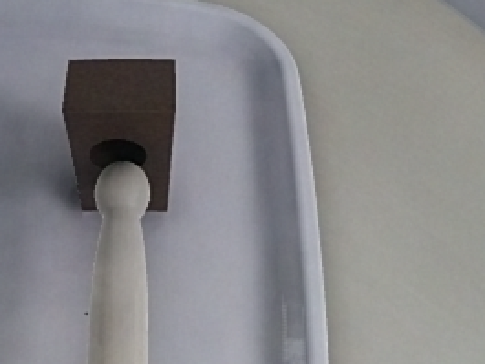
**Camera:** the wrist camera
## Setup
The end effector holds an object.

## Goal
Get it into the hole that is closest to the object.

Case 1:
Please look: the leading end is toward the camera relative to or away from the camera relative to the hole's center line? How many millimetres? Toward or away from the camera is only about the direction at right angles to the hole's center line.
Away, 3.2 mm
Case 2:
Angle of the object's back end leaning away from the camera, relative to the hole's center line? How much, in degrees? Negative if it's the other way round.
-4
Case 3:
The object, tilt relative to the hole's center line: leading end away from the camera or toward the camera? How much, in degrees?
Away, 4°
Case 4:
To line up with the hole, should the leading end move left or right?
Left
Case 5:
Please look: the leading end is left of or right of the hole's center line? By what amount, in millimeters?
Right, 1.6 mm
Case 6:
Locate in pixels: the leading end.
[123, 165]
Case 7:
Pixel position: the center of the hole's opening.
[117, 155]
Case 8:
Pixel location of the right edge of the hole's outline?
[147, 157]
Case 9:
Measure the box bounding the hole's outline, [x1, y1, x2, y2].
[88, 139, 147, 171]
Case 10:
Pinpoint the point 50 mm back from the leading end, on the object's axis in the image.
[118, 331]
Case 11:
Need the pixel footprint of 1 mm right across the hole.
3.8
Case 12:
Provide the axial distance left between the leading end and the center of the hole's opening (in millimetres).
0.8 mm
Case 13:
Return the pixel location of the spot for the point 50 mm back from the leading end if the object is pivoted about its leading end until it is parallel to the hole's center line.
[117, 335]
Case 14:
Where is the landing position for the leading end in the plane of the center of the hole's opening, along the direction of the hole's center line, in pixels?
[123, 162]
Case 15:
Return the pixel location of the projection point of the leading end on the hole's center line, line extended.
[117, 158]
